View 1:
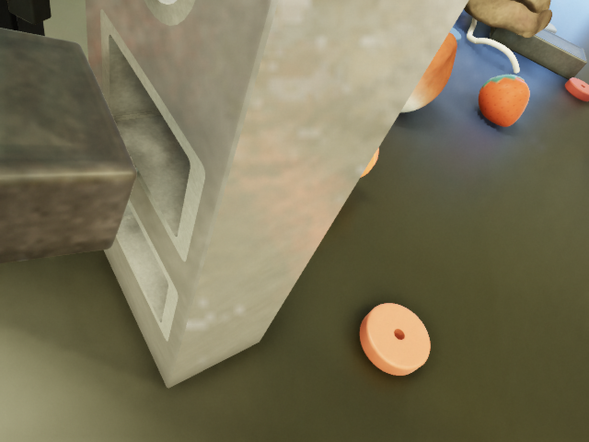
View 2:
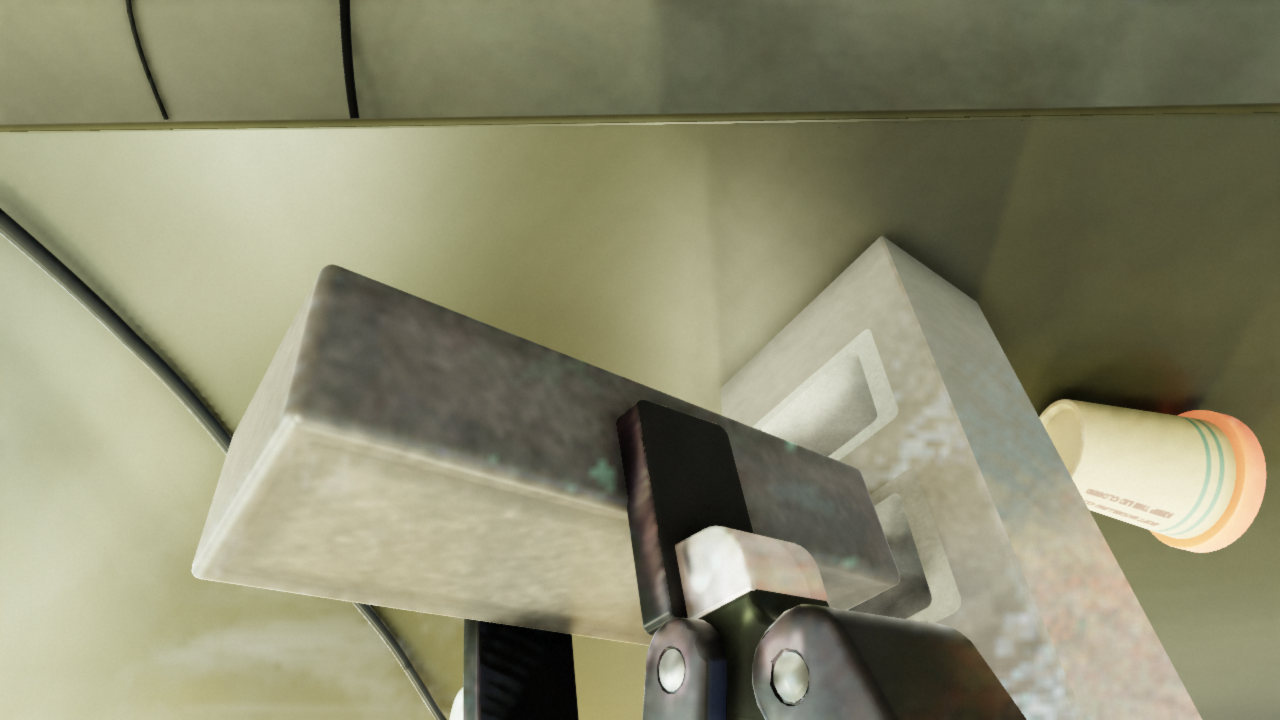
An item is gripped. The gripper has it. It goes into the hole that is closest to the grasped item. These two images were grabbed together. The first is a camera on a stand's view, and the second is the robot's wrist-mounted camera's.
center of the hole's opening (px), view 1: (143, 136)
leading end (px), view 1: (97, 144)
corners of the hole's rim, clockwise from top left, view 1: (108, 30), (191, 161), (176, 239), (109, 118)
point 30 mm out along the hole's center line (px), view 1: (19, 155)
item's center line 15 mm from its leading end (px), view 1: (33, 142)
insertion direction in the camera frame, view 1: [0.79, -0.27, 0.55]
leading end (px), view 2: (802, 567)
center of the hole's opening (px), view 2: (834, 591)
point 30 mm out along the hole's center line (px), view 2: (740, 548)
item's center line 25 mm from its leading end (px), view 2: (727, 547)
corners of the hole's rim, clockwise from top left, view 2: (761, 581), (899, 489), (934, 604), (771, 690)
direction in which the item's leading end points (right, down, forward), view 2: [0.79, 0.33, 0.52]
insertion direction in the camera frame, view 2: [0.83, 0.44, 0.33]
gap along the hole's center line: 12 mm
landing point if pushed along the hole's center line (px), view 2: (837, 583)
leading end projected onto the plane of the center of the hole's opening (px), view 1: (140, 137)
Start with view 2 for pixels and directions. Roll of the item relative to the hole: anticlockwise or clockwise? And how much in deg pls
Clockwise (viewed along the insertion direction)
clockwise, 1°
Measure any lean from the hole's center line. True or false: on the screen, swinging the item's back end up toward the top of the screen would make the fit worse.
False
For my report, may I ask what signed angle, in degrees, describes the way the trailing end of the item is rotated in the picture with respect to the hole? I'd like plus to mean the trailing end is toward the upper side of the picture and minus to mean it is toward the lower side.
-7°
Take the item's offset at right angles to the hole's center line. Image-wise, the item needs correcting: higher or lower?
Lower
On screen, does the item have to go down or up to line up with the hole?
Down
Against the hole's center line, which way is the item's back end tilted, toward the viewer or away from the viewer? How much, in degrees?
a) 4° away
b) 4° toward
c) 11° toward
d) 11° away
c
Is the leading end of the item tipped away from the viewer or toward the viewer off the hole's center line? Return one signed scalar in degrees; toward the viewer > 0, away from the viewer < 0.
-11
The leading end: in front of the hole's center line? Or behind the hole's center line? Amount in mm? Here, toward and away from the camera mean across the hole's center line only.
0 mm
